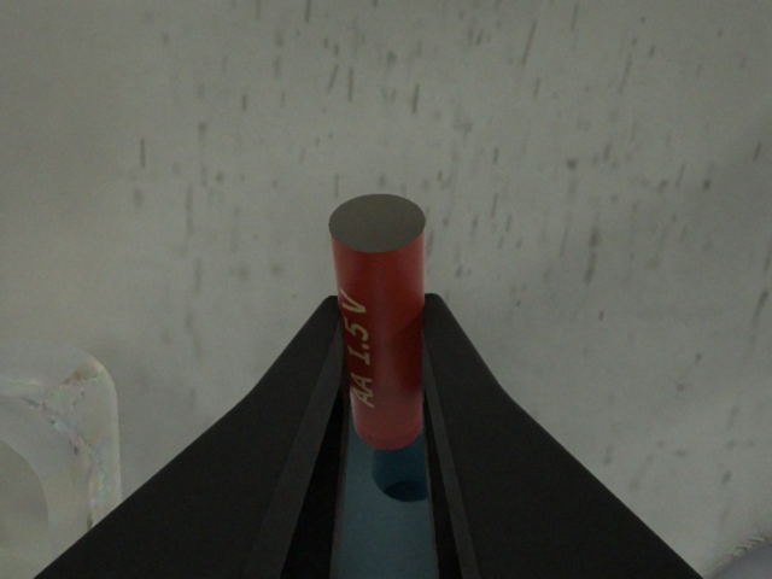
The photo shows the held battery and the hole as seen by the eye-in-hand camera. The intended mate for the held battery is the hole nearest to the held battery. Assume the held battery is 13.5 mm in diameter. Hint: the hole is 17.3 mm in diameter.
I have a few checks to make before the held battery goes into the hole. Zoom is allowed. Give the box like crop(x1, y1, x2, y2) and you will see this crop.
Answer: crop(160, 209, 530, 579)
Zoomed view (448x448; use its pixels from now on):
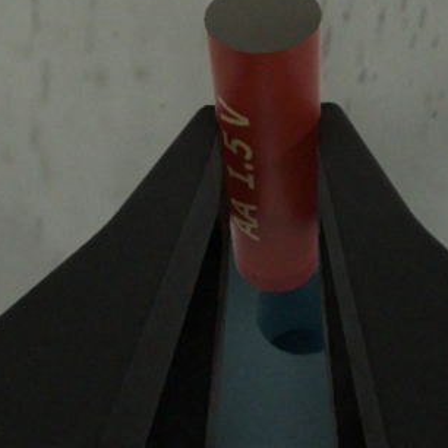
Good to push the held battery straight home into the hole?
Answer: Not yet. Shift the held battery 4.0 mm to the right and 3.3 mm further from the camera. Then slide it straight in.
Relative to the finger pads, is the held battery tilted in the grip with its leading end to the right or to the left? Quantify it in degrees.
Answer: 0 degrees
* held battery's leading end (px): (277, 259)
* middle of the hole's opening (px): (301, 310)
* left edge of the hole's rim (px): (255, 311)
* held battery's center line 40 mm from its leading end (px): (266, 75)
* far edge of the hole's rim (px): (300, 269)
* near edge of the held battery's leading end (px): (277, 296)
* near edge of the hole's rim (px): (303, 354)
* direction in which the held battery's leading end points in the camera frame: [0.04, 0.73, 0.69]
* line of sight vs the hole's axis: 29 degrees
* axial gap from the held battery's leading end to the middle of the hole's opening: 22.8 mm
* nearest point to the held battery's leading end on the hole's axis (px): (301, 241)
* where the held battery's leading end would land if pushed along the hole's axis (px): (280, 327)
